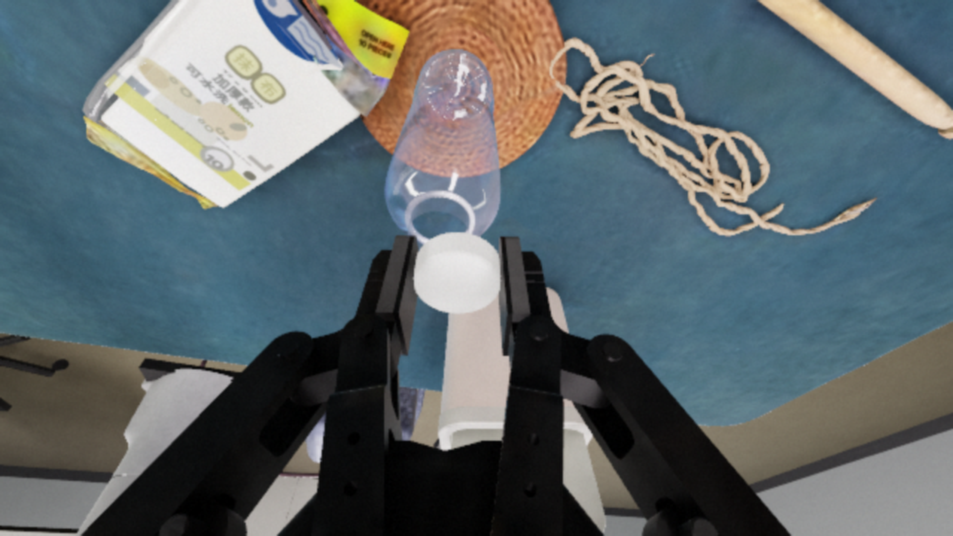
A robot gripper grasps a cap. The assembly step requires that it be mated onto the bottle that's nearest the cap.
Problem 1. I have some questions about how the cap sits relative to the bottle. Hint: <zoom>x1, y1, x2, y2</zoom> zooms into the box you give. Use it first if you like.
<zoom>390, 130, 620, 360</zoom>
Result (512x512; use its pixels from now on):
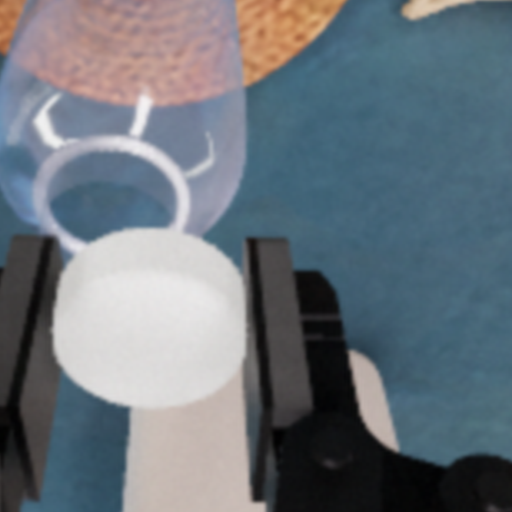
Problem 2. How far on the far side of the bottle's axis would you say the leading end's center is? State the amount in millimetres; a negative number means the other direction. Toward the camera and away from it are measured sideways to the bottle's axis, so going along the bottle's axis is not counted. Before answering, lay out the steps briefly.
Leading end at (152, 301), bottle at (111, 204)
Gap along the axis ≈ 28.4 mm
Pushed straight on, it lands at (157, 197)
Its miss has a component of 10.8 px nearer to the camera
Scale that way ≈ 4.1 px/mm
Offset = 10.8 / 4.1 = 2.6 mm
Answer: -2.6
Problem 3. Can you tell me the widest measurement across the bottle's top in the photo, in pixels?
162 px
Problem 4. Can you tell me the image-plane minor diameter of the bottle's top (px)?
126 px
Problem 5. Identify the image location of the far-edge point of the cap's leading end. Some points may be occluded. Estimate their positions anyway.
(145, 365)
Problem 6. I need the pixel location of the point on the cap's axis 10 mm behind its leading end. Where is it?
(150, 344)
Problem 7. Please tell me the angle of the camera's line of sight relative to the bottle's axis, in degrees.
38°
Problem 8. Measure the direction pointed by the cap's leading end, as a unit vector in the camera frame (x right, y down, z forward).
[0.00, -0.68, 0.73]
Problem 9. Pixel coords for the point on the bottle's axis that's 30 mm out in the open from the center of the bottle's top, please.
(100, 315)
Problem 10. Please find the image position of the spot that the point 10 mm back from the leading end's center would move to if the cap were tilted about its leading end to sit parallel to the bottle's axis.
(150, 345)
